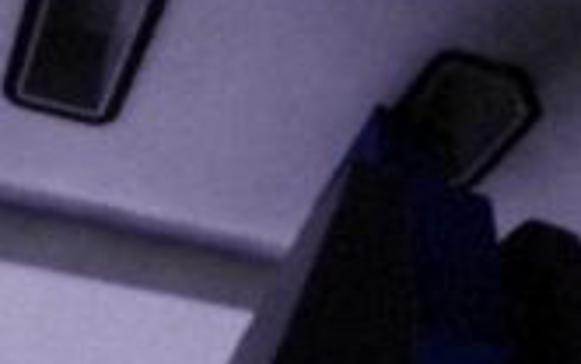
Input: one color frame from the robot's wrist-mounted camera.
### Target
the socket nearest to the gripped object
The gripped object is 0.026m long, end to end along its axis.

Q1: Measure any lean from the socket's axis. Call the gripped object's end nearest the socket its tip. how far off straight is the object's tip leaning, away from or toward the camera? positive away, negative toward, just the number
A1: +8°
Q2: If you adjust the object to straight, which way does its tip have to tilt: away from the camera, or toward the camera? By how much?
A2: Toward the camera, 8 degrees
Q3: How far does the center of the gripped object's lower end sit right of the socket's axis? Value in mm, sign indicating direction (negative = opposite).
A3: -7.4
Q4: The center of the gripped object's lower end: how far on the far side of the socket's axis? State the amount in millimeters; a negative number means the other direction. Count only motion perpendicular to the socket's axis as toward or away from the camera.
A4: 2.7
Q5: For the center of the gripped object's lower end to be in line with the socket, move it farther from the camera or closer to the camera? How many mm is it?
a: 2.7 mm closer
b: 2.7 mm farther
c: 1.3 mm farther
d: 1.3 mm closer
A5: a
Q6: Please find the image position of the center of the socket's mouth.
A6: [447, 137]
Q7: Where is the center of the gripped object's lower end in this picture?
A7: [377, 171]
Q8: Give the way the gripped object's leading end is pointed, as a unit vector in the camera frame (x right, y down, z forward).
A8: [0.06, -0.66, 0.75]
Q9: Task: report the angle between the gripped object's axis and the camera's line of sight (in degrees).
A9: 46°
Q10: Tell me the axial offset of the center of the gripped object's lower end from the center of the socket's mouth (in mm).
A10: 1.3 mm
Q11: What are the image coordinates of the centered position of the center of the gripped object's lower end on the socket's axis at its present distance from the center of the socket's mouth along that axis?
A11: [449, 146]
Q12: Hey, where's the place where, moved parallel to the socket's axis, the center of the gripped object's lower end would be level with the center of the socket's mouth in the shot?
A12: [376, 161]
